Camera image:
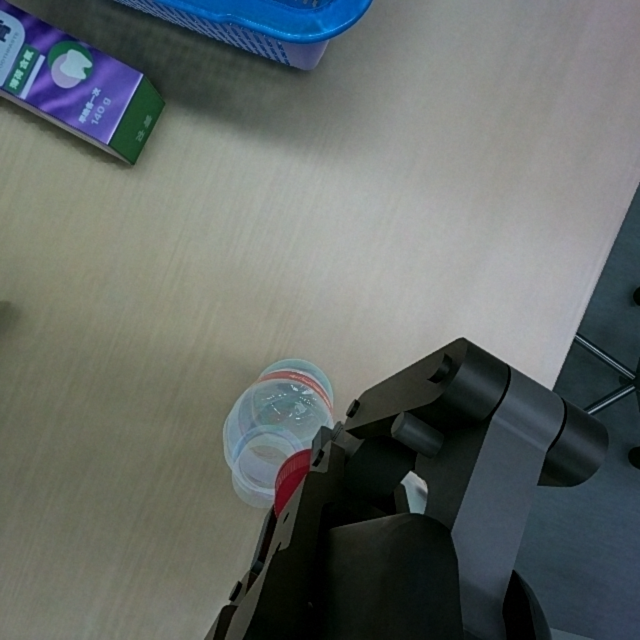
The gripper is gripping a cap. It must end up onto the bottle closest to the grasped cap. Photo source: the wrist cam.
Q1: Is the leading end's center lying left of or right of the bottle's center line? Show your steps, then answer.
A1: Leading end at [313, 485], bottle at [268, 462]
Gap along the axis ≈ 20.6 mm
Pushed straight on, it lands at [315, 465]
Its miss has a component of 45.9 px right
Scale that way ≈ 2.34 px/mm
Offset = 45.9 / 2.34 = 19.6 mm
So: Right
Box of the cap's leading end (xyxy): [275, 448, 351, 522]
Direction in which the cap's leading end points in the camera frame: [-0.06, -0.06, 1.00]
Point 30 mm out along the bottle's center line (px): [256, 494]
